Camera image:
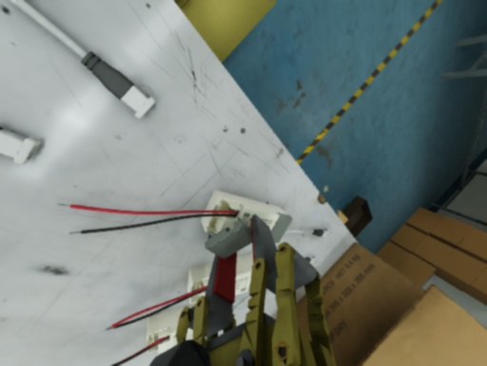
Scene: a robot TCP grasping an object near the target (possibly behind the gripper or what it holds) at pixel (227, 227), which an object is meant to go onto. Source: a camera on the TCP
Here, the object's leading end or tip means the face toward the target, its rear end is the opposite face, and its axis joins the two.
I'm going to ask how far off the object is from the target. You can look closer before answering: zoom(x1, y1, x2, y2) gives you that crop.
zoom(160, 180, 260, 280)
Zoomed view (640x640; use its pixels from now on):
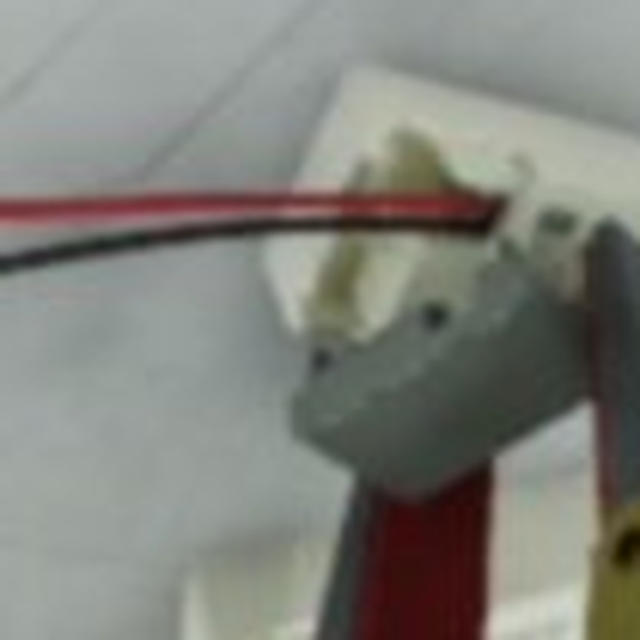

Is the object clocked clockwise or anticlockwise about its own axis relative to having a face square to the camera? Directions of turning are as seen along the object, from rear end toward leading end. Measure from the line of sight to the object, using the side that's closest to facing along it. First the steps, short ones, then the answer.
Across its leading end, its midline runs from (358, 377) to (544, 263)
Square to the camera, that would run from (332, 342) to (563, 300)
So it's rolled about 31° anticlockwise
Final answer: Anticlockwise

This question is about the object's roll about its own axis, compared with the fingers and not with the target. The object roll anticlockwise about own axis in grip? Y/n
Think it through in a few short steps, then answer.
Across its leading end, its midline runs from (358, 377) to (544, 263)
Square in the fingers, that would run from (370, 383) to (533, 255)
So it's rolled about 8° clockwise
Final answer: No

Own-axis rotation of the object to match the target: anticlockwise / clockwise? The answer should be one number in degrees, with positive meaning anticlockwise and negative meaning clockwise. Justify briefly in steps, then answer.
Across its leading end, its midline runs from (358, 377) to (544, 263)
Matched to the target, that would run from (397, 392) to (506, 243)
So it's rolled about 25° clockwise
Final answer: 25

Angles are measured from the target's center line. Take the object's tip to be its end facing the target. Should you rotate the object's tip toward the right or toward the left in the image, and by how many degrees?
Toward the left, 17°

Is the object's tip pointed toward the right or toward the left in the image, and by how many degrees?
Toward the right, 17°
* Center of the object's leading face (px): (449, 321)
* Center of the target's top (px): (434, 300)
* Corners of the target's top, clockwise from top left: (424, 242), (492, 253), (443, 354), (374, 347)
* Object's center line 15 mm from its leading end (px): (462, 405)
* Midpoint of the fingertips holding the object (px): (534, 356)
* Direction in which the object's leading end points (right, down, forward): [-0.18, -0.57, 0.80]
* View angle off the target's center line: 44 deg
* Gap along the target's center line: 8.2 mm
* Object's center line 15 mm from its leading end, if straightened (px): (488, 388)
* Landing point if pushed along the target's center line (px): (431, 288)
